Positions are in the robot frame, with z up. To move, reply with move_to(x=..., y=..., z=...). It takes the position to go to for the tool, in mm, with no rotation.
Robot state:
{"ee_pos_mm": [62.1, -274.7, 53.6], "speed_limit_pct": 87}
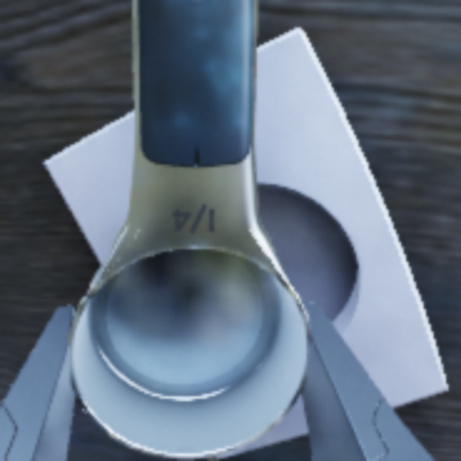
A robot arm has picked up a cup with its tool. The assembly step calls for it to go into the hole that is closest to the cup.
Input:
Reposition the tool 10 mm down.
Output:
move_to(x=62.1, y=-274.7, z=43.6)
